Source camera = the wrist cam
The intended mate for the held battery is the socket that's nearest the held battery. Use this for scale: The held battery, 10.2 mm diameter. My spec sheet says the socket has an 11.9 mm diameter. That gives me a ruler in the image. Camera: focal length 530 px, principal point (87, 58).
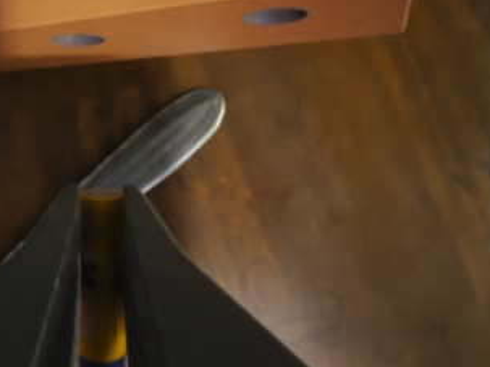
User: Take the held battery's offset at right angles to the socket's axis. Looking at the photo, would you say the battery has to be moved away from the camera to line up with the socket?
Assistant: Yes
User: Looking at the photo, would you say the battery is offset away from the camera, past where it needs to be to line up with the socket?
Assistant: No
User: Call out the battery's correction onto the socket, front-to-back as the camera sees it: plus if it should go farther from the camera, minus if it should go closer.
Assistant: +6 mm
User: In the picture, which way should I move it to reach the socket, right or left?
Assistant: left
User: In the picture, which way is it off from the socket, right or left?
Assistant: right
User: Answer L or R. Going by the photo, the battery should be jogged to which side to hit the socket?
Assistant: L
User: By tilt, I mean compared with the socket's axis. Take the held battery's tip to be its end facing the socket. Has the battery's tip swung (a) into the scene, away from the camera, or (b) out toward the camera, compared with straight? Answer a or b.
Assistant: b
